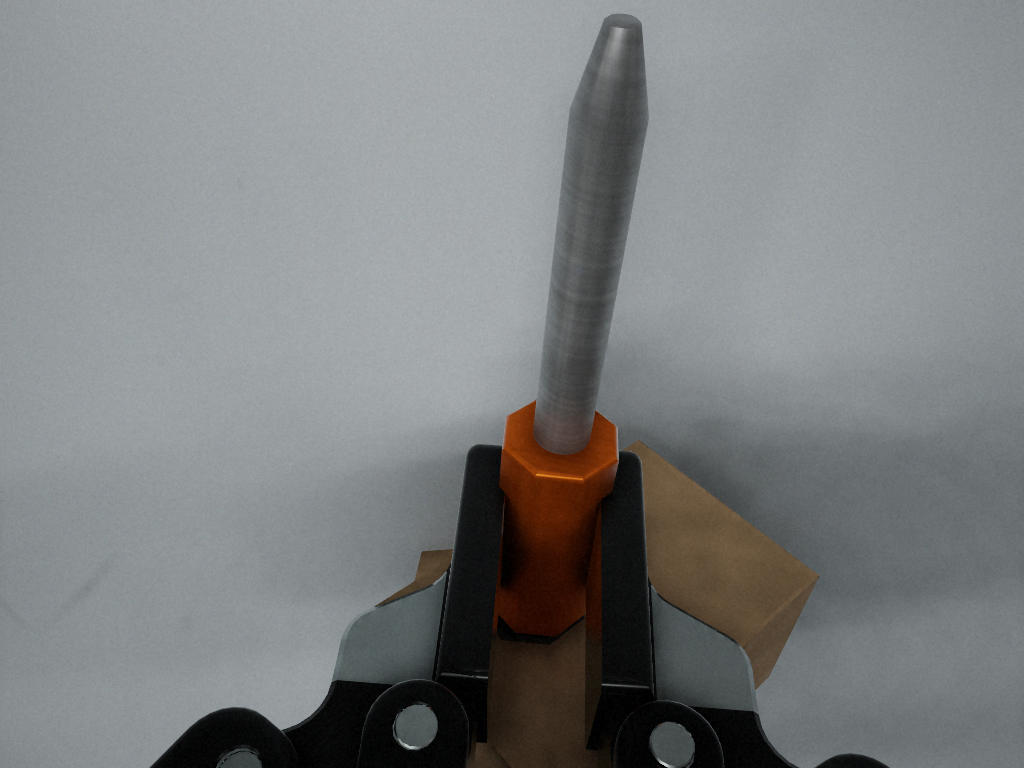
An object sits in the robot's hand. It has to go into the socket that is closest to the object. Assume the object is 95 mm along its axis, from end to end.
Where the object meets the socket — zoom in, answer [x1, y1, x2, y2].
[320, 290, 770, 740]
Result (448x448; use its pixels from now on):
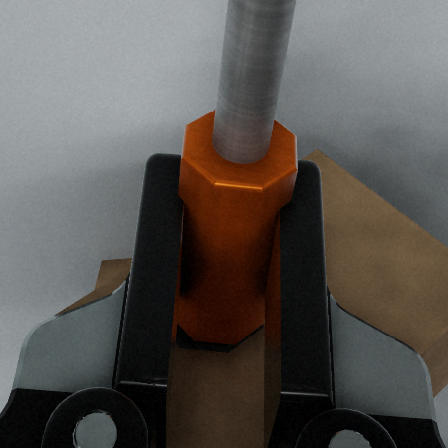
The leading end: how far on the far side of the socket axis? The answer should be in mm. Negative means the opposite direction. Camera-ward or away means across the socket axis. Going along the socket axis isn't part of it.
-2
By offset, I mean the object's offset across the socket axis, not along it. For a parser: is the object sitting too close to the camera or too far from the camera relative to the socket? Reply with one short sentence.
It is too close to the camera.
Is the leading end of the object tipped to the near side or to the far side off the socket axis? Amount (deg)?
2° to the far side
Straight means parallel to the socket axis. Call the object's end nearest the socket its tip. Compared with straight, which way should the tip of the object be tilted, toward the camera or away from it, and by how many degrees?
Toward the camera, 2°
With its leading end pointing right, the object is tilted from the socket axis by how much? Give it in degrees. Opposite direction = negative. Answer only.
-1
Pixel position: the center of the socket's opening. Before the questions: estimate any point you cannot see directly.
[207, 301]
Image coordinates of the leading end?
[216, 304]
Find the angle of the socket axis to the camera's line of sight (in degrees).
36
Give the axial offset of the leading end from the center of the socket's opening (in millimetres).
2
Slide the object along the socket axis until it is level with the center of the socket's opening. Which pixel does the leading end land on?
[215, 312]
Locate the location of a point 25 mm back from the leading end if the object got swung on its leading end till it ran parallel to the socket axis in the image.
[229, 207]
